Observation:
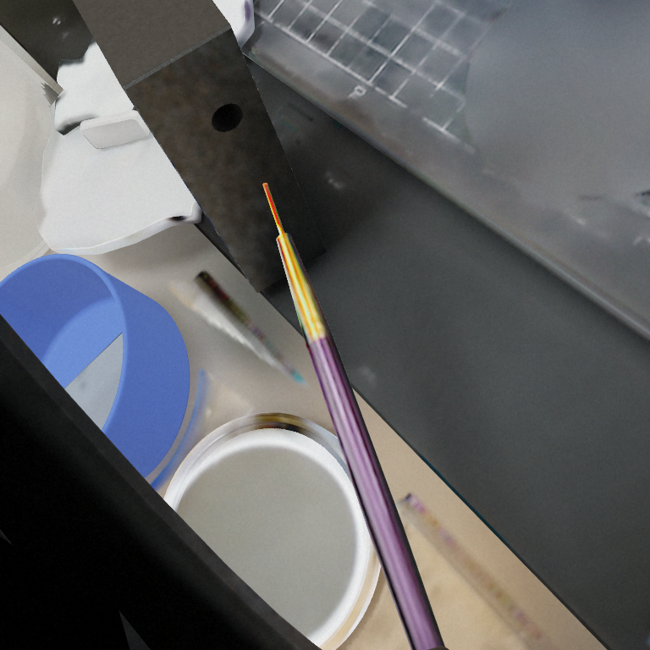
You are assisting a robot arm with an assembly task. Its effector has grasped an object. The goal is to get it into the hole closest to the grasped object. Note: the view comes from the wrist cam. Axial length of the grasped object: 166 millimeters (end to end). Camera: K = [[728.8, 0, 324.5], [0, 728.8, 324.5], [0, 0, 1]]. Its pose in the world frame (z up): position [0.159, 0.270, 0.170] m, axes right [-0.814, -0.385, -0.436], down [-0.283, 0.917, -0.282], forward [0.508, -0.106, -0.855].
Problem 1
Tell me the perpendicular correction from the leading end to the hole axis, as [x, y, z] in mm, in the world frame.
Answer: [-1.3, -2.0, 7.6]

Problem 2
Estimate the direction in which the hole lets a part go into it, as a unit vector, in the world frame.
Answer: [0.83, -0.55, 0.00]

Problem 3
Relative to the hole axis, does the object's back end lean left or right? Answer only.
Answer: left

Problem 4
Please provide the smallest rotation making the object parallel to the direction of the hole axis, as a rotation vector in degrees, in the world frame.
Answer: [3, 5, 13]

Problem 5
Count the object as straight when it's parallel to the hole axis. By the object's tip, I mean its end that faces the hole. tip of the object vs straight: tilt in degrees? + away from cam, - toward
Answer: -8°

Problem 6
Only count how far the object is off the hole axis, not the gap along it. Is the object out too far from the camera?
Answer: Yes
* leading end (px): (264, 184)
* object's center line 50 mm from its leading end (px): (341, 402)
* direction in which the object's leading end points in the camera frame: [-0.32, -0.89, 0.34]

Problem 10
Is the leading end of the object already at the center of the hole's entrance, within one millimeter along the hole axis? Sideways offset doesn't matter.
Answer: no
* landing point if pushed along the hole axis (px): (238, 143)
